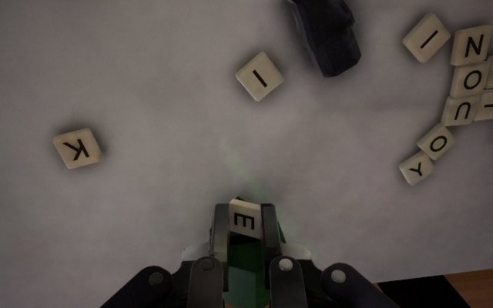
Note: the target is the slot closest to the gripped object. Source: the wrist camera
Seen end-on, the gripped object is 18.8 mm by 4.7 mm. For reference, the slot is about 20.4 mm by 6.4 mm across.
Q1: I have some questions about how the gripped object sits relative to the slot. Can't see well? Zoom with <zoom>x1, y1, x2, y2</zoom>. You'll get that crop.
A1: <zoom>220, 190, 320, 290</zoom>
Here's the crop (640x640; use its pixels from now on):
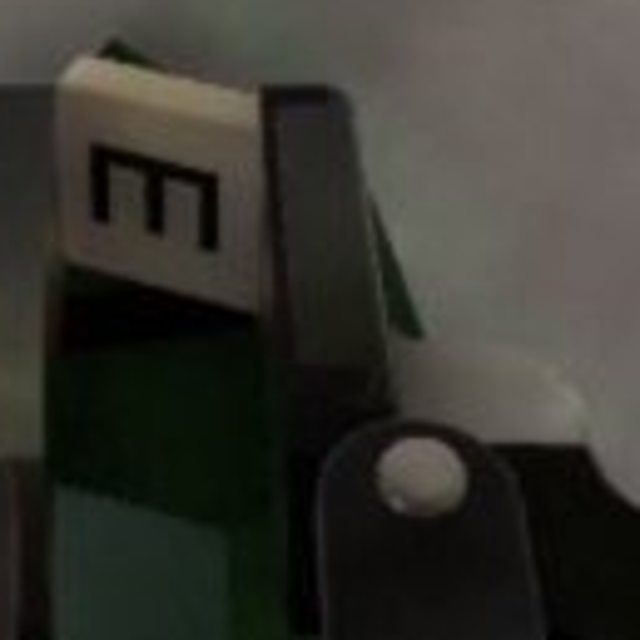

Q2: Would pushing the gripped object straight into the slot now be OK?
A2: Not yet. Twist the gripped object 32° counterclockwise, as seen from its back end. Then slide it straight in.

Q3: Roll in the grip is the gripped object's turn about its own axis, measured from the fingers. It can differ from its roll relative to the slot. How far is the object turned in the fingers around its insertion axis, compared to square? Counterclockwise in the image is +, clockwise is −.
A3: -23°

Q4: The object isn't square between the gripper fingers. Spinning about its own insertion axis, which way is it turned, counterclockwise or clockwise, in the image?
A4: clockwise
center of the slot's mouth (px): (175, 309)
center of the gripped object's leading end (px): (174, 275)
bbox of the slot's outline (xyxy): [49, 267, 303, 353]
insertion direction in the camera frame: [0.03, 0.87, 0.49]
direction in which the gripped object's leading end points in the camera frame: [0.01, 0.88, 0.47]
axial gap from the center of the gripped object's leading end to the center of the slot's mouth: 4 mm
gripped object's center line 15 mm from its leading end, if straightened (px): (169, 133)
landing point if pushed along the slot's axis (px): (175, 310)
